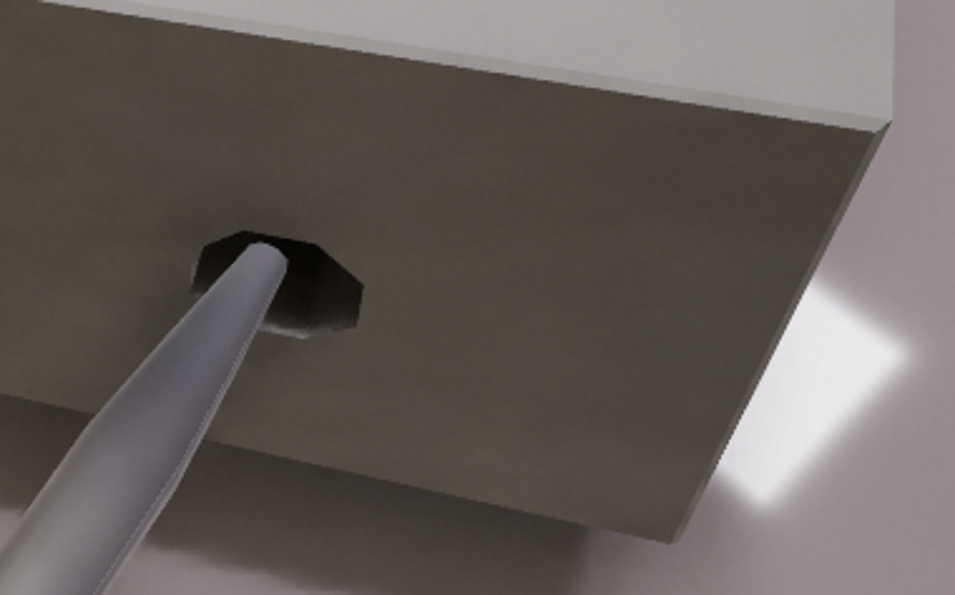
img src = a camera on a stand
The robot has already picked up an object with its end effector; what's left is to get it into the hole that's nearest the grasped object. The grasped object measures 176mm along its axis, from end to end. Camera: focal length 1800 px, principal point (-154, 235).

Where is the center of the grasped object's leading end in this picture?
(271, 253)
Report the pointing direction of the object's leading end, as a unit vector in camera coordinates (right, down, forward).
[0.57, -0.68, 0.45]
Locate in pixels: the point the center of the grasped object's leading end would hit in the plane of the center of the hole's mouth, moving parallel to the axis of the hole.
(283, 206)
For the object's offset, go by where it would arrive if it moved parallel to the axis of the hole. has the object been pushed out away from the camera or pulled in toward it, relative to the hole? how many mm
pulled in toward the camera, 9.4 mm
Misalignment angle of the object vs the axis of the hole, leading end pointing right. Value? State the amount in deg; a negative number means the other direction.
16
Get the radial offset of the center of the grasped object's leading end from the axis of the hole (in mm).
9.4
